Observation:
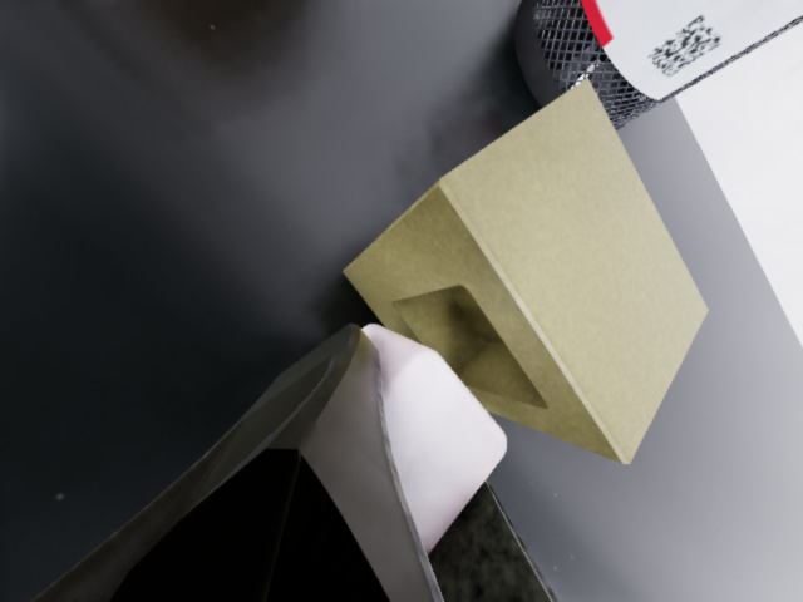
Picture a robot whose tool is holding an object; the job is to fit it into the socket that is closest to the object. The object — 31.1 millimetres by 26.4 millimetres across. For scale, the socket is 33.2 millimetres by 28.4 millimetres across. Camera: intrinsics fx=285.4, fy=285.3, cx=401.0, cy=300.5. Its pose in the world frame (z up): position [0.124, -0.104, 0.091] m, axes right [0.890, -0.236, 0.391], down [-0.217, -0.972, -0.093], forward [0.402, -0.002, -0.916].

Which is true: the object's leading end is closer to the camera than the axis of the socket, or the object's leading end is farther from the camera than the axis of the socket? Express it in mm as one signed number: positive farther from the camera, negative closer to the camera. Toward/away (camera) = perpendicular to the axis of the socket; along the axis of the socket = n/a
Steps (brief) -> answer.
Leading end at (432, 370), socket at (455, 345)
Gap along the axis ≈ 7.7 mm
Pushed straight in, it lands at (455, 346)
Its miss has a component of 0.1 px farther from the camera
Scale that way ≈ 1.75 px/mm
Offset = 0.1 / 1.75 = 0.1 mm
=> +0.1
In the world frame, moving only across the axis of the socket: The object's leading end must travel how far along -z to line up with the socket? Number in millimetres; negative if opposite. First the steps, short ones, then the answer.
Move right ≈ -0.1 mm, along [0.38, -0.82, 0.43]
Move farther from the camera ≈ 0.0 mm, along [0.18, -0.39, -0.90]
z: -0.1 × 0.43 + 0.0 × -0.9 = 0.0 mm
=> 0.0
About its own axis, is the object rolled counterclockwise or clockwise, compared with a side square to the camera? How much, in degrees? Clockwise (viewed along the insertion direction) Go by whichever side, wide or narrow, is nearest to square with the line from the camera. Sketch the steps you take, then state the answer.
Across its leading end, its midline runs from (396, 328) to (464, 407)
Square to the camera, that would run from (390, 329) to (478, 414)
So it's rolled about 32° clockwise
=> Clockwise, 32°
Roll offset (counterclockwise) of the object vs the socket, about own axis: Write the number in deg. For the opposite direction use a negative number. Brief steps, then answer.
Across its leading end, its midline runs from (396, 328) to (464, 407)
Matched to the socket, that would run from (393, 327) to (467, 409)
So it's rolled about 6° clockwise
=> -6
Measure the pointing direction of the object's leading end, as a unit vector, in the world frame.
[0.86, 0.49, 0.12]
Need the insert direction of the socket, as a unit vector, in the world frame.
[0.91, 0.42, 0.00]
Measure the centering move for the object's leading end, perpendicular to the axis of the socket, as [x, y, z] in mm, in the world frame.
[0.0, 0.1, 0.0]
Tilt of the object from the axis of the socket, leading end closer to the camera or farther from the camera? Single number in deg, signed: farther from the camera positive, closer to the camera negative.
-8
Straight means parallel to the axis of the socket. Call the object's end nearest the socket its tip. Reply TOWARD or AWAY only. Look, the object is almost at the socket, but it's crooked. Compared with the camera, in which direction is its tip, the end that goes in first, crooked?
TOWARD
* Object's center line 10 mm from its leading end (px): (399, 405)
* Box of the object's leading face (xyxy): [373, 318, 515, 443]
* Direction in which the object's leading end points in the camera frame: [0.70, -0.67, 0.24]
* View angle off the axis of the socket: 67°
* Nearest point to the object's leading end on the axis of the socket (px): (431, 369)
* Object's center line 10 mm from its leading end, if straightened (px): (398, 404)
